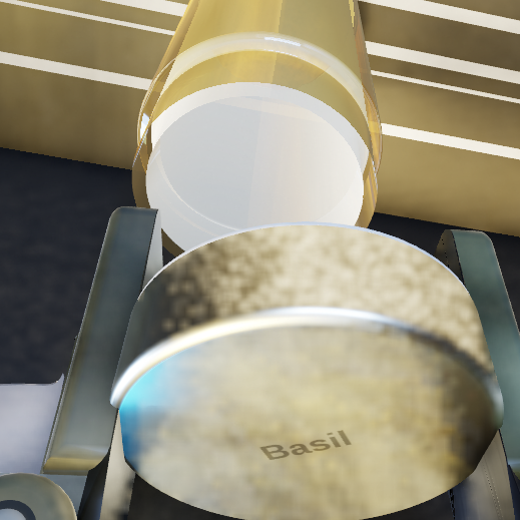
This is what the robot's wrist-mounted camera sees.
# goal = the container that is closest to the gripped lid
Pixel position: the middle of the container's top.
(259, 156)
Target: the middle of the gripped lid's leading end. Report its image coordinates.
(304, 347)
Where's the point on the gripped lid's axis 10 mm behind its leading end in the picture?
(305, 418)
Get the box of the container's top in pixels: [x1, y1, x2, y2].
[138, 41, 379, 248]
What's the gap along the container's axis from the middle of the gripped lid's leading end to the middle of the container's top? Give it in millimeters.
39 mm
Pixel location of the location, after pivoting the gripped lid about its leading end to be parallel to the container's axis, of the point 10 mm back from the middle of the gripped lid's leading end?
(303, 414)
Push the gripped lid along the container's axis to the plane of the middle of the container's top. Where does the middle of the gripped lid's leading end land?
(305, 179)
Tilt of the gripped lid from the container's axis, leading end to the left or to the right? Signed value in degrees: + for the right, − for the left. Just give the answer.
-1
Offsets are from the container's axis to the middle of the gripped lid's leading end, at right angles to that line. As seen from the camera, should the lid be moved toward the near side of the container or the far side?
near
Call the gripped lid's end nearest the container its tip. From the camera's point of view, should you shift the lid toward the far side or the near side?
The near side
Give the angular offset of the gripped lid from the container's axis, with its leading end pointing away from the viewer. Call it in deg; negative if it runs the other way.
-4
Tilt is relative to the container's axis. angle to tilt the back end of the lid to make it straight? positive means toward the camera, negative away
+4°
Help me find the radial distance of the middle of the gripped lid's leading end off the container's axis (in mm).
9
